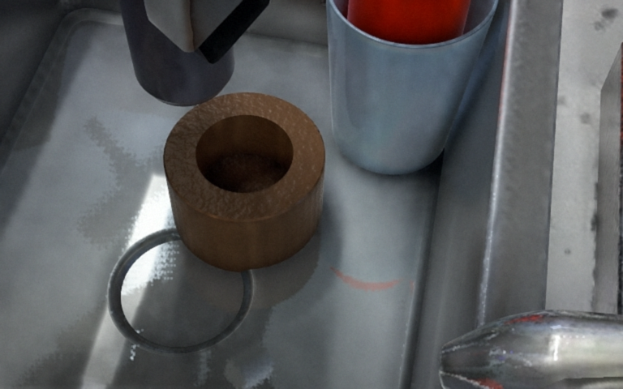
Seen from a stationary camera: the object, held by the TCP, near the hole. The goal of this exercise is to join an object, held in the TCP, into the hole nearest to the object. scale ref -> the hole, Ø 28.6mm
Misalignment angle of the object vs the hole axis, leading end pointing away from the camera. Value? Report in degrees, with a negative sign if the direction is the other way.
2

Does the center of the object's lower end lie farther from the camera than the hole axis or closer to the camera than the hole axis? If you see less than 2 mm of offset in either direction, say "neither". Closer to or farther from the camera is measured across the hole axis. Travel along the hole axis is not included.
farther

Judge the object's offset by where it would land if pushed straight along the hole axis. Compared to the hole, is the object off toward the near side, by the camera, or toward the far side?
Toward the far side, 14 mm.

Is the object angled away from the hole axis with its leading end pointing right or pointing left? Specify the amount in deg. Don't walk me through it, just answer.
right, 1°

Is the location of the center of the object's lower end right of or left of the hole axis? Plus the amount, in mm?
left, 14 mm

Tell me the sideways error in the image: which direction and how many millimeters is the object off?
Left, 14 mm

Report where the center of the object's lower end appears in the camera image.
(186, 73)

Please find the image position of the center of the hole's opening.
(244, 152)

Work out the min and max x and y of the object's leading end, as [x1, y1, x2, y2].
[141, 40, 230, 108]

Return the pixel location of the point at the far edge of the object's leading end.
(183, 40)

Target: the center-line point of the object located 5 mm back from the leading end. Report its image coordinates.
(184, 61)

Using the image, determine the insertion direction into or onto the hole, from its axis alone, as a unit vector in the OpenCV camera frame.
[-0.02, 0.57, 0.82]
